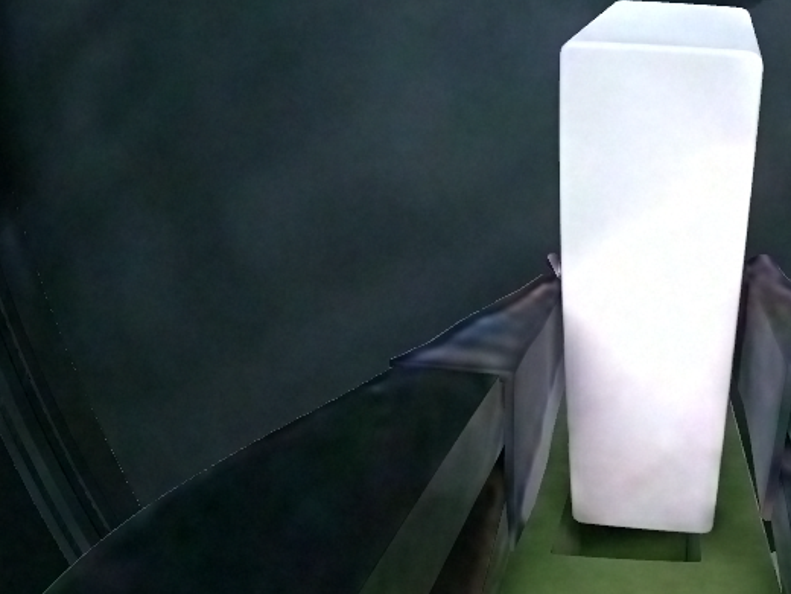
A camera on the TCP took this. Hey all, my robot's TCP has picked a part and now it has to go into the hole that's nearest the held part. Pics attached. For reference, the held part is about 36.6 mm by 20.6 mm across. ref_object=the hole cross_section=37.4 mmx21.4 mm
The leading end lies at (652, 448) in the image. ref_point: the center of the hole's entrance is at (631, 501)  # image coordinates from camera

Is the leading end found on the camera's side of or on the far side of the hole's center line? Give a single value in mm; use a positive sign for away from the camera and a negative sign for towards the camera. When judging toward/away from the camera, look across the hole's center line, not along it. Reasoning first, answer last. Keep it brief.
Leading end at (652, 448), hole at (631, 501)
Gap along the axis ≈ 8.4 mm
Pushed straight in, it lands at (650, 493)
Its miss has a component of 9.0 px away from the camera
Scale that way ≈ 2.61 px/mm
Offset = 9.0 / 2.61 = 3.4 mm
Final answer: 3.4
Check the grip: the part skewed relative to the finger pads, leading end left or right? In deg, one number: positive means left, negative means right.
-1
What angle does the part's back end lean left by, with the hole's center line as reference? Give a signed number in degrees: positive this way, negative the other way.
0
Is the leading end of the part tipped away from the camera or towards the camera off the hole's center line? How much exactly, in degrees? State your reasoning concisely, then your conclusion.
If it were straight, the part would be seen about 68° from end-on
It's seen about 47° from end-on
Its back end leans 68 - 47 = 21° towards the camera, so its leading end points away from the camera
Final answer: Away, 21 degrees
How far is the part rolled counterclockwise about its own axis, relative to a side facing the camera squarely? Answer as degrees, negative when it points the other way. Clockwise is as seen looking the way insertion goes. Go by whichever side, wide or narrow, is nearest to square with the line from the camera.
-3
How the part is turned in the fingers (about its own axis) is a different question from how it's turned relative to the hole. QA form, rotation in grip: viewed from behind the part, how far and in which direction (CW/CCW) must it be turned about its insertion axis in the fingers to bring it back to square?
4° CCW
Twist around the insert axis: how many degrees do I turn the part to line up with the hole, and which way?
3°, counterclockwise
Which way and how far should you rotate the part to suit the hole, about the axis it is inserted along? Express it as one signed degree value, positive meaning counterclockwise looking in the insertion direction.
+3°
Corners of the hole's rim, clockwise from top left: (580, 454), (693, 460), (701, 562), (550, 554)
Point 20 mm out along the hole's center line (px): (635, 387)
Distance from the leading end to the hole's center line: 4.6 mm
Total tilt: 20 degrees
